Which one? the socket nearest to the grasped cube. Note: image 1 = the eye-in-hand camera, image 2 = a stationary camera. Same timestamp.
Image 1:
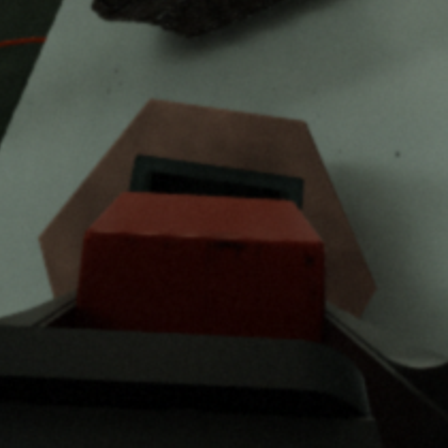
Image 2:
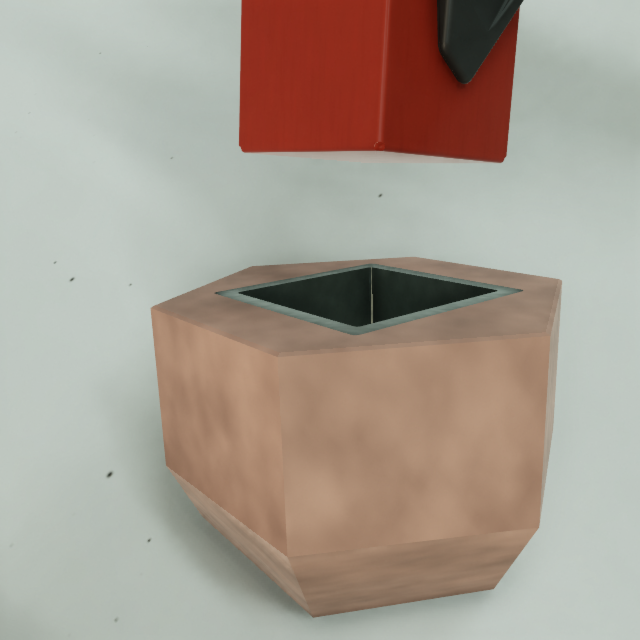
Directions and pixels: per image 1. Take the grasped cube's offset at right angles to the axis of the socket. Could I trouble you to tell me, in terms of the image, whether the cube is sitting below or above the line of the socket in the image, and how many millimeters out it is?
Below, 2.3 mm
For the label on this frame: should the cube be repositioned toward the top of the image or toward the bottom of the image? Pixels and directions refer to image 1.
Top
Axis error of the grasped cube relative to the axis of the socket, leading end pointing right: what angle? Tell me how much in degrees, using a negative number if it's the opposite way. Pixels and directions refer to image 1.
0
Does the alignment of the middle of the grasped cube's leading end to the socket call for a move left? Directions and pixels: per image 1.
no
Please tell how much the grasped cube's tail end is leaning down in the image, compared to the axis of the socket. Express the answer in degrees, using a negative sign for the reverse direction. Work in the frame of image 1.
6
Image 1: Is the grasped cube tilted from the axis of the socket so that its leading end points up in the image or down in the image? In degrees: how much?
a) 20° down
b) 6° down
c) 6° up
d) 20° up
c
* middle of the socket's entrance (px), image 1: (206, 263)
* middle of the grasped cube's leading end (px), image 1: (202, 294)
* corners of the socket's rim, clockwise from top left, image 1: (146, 170), (289, 191), (273, 365), (116, 341)
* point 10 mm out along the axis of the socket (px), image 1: (206, 268)
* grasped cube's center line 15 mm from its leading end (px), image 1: (200, 314)
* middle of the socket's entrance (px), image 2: (365, 291)
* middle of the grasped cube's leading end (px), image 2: (371, 158)
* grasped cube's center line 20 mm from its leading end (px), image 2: (376, 77)
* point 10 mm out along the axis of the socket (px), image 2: (364, 255)
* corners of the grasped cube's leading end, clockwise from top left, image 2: (236, 152), (379, 150), (507, 163), (366, 163)
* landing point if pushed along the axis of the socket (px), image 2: (373, 290)
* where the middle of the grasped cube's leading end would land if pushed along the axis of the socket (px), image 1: (203, 271)
